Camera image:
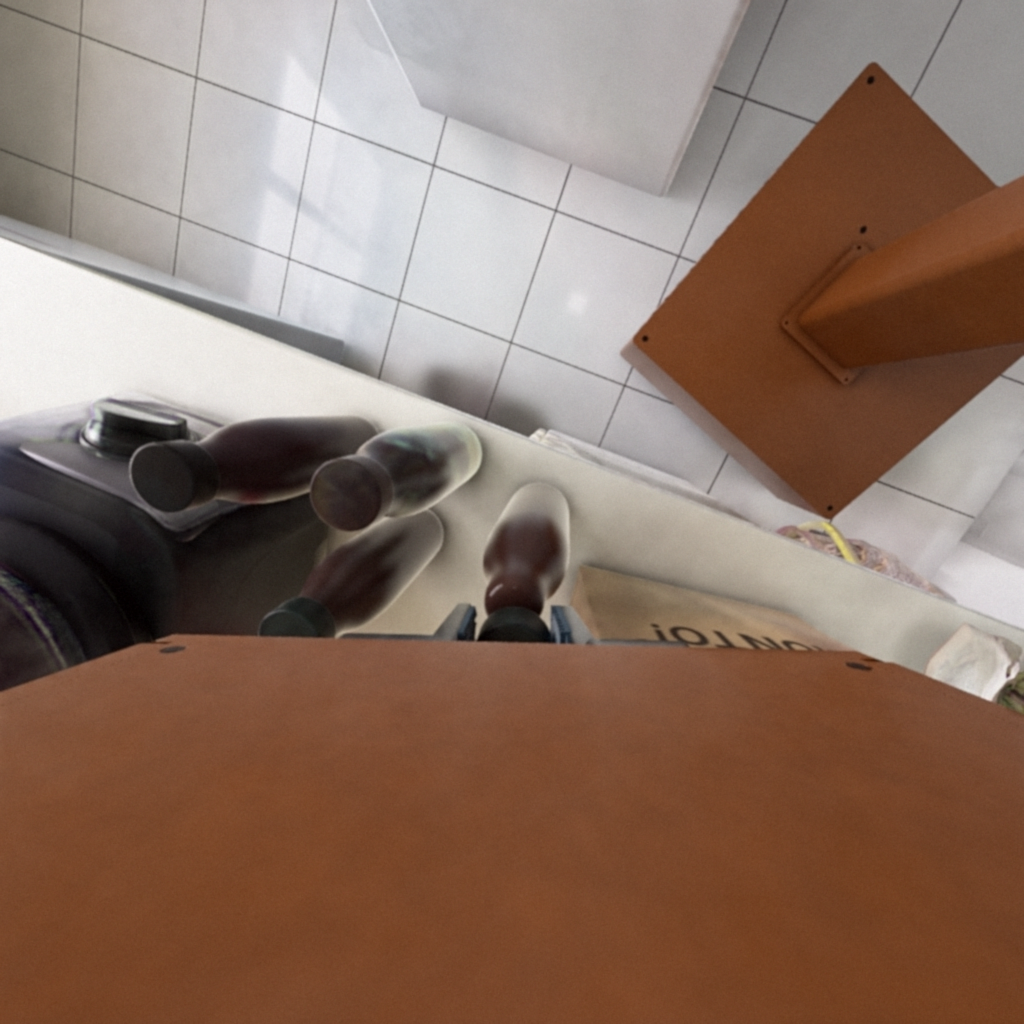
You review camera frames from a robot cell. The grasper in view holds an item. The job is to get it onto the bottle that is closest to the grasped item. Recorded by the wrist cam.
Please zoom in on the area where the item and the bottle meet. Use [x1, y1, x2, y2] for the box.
[430, 560, 600, 730]
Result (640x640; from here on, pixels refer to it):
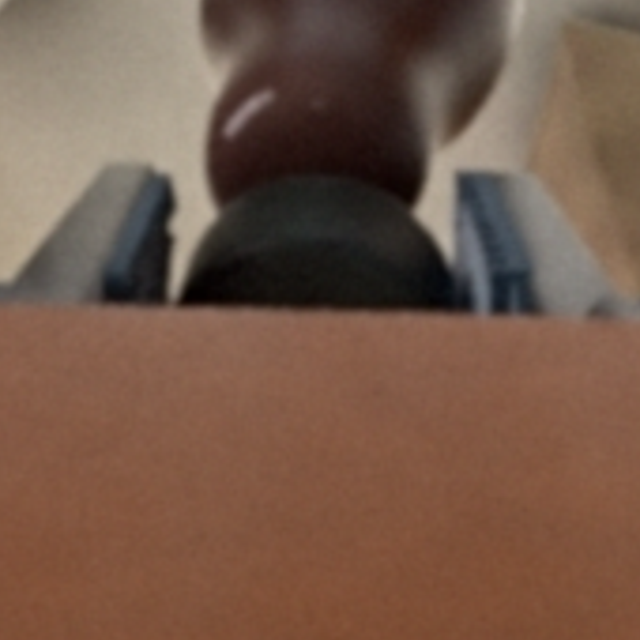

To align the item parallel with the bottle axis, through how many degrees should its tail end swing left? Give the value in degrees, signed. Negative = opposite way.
0.8

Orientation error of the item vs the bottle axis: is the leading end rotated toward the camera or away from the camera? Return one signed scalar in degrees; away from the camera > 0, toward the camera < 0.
1.1

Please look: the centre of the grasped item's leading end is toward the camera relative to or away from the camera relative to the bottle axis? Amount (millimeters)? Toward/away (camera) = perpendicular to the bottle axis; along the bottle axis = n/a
away, 11.8 mm

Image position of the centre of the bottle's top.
x=308, y=186

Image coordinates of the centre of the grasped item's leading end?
x=321, y=301

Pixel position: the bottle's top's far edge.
x=289, y=267

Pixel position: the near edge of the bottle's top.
x=327, y=103

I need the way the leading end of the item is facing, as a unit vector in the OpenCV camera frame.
[0.11, -0.23, 0.97]

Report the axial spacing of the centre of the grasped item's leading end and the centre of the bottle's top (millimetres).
3.2 mm

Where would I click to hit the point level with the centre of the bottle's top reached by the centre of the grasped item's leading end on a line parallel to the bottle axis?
x=324, y=286

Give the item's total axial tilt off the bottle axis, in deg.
1.3°
